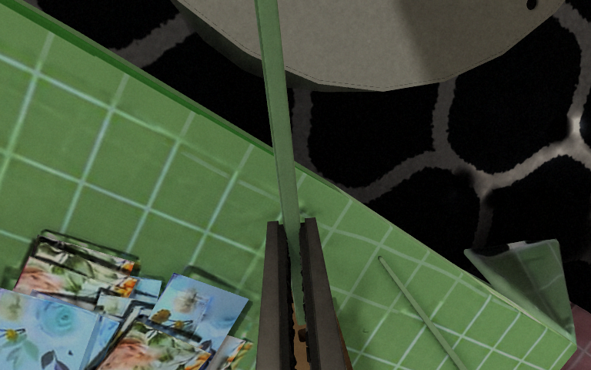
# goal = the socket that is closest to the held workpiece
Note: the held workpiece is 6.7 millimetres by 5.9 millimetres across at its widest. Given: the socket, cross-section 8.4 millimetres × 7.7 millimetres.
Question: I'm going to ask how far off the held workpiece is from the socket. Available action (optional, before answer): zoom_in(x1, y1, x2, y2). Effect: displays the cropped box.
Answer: zoom_in(250, 270, 350, 370)
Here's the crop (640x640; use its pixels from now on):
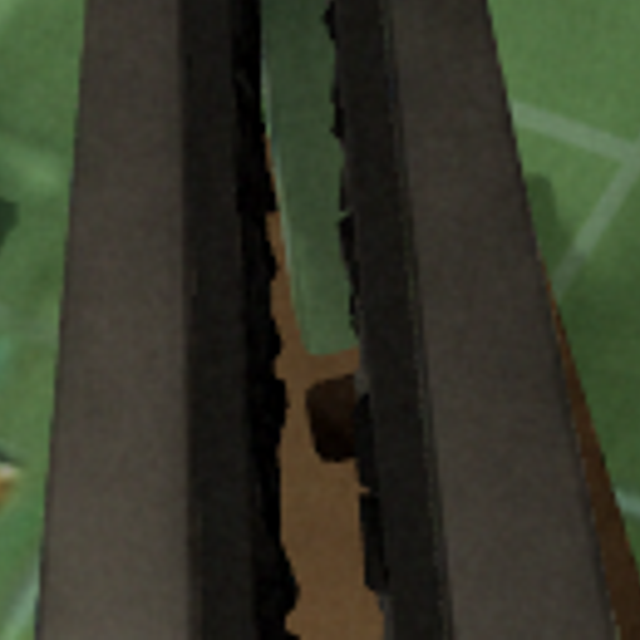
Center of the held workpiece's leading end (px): (337, 320)
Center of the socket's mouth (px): (352, 415)
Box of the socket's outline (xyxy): [305, 370, 399, 462]
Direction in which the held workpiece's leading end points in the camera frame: [0.06, 0.71, 0.70]
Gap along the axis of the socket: 0.0312 m
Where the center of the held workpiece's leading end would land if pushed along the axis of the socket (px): (348, 446)
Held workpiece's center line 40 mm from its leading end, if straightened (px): (317, 99)
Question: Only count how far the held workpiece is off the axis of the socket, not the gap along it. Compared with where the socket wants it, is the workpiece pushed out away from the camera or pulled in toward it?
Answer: Pulled in
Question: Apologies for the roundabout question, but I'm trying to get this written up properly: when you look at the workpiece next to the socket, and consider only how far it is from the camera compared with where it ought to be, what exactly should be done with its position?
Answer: Move it farther from the camera
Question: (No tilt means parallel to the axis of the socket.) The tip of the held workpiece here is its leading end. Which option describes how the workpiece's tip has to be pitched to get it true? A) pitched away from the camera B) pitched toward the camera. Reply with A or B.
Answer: A
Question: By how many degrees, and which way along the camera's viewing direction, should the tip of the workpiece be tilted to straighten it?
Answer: 2° away from the camera
